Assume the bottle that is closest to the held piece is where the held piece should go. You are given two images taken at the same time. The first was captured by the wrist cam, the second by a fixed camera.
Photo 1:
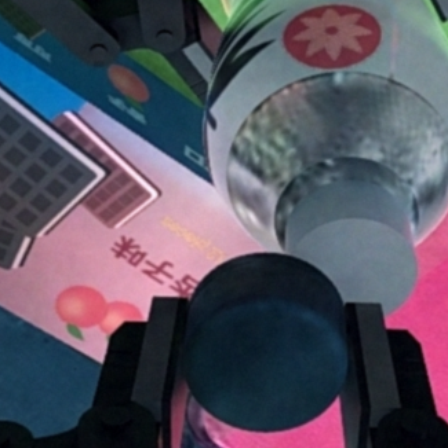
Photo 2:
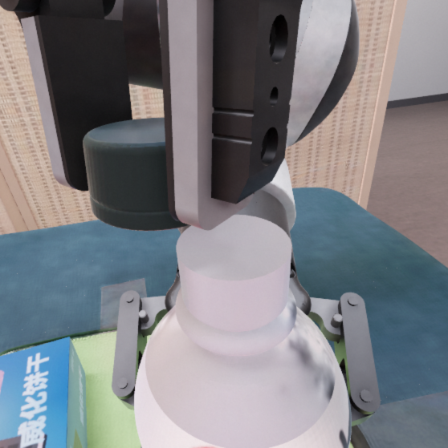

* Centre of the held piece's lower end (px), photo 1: (266, 320)
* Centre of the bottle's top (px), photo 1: (351, 274)
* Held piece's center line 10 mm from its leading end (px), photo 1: (265, 348)
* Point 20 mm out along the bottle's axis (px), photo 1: (358, 334)
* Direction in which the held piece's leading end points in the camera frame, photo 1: [-0.01, -0.50, 0.87]
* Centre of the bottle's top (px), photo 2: (232, 242)
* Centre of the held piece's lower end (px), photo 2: (158, 201)
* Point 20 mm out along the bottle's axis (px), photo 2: (230, 163)
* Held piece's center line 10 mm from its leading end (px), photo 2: (155, 161)
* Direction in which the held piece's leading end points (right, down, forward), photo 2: [0.05, 0.90, 0.43]
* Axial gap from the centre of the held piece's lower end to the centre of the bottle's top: 9.3 mm
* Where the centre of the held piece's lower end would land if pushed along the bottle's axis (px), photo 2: (163, 233)
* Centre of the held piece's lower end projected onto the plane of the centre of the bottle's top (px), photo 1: (266, 293)
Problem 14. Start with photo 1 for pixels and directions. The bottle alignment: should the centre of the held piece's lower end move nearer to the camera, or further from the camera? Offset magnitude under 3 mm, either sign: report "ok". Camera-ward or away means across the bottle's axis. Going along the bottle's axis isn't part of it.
Nearer
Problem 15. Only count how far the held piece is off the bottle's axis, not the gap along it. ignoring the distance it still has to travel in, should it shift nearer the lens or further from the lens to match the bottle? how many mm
nearer the lens, 3.7 mm
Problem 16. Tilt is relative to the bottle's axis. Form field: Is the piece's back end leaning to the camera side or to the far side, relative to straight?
The back end leans 4.9° to the camera side.
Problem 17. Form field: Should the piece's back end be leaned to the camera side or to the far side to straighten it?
The back end should be leaned 4.9° to the far side.
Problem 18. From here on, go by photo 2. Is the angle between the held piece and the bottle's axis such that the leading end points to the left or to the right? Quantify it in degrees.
2.8° left
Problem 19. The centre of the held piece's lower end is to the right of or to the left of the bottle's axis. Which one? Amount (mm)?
16.9 mm left
